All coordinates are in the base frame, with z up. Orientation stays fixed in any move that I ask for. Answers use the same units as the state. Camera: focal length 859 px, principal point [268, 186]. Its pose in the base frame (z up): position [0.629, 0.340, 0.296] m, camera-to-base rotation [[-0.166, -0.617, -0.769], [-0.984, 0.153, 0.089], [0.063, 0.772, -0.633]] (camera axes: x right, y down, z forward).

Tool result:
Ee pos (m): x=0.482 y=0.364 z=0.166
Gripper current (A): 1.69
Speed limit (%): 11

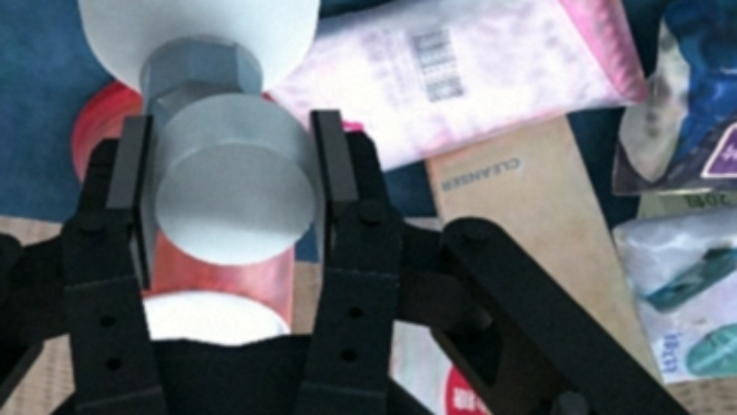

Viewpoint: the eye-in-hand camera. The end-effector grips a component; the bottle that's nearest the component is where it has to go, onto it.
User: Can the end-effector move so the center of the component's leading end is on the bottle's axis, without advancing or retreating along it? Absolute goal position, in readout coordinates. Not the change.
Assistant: x=0.479 y=0.372 z=0.166
